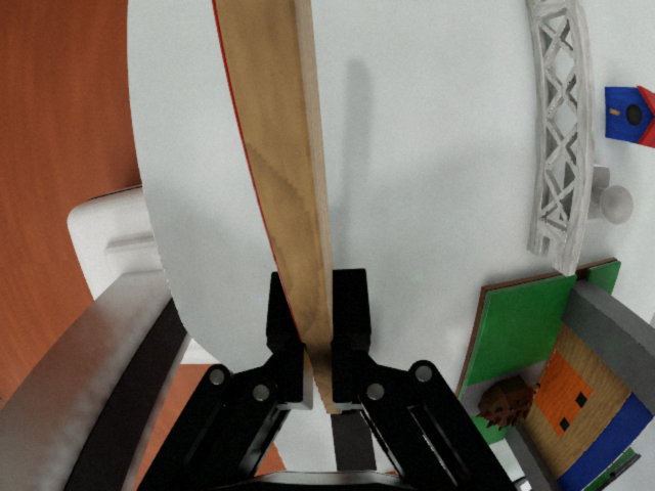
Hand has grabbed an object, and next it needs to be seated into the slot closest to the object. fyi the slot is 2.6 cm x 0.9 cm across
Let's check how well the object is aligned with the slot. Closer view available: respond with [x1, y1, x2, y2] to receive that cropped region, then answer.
[260, 280, 430, 450]
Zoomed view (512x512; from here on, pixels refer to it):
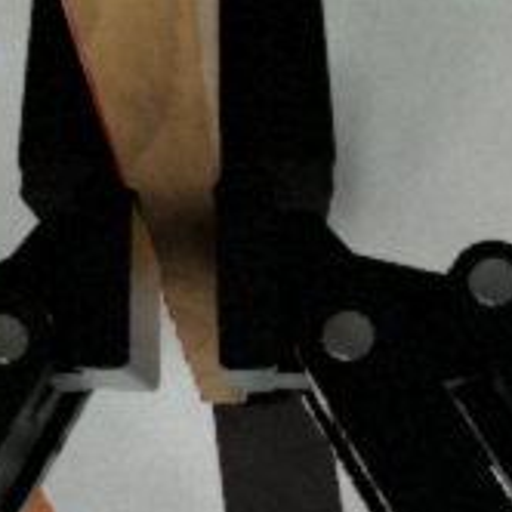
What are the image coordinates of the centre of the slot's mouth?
(256, 326)
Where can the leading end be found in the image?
(223, 331)
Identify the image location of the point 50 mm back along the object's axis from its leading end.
(202, 213)
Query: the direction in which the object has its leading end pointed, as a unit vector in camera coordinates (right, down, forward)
[0.06, 0.68, 0.73]
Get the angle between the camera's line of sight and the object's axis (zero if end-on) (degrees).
15.4°
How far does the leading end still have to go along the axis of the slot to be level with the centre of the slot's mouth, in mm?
Unclear from nearly end-on: roughly 0 to 11 mm. A side view would settle it.
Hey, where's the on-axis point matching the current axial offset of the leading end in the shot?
(256, 323)
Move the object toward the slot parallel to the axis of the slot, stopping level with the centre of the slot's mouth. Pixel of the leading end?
(223, 334)
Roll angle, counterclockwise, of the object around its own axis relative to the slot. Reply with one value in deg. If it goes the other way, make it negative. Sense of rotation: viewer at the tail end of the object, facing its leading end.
-6.3
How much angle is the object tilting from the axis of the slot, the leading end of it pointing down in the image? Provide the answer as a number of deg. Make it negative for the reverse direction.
3.3
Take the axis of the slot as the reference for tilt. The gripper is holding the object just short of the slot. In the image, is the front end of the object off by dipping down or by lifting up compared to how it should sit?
down
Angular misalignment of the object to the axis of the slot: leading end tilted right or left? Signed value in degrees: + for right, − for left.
1.2
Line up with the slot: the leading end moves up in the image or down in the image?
Up
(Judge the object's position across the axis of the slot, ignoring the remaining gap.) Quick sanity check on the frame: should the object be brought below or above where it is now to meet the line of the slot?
Above
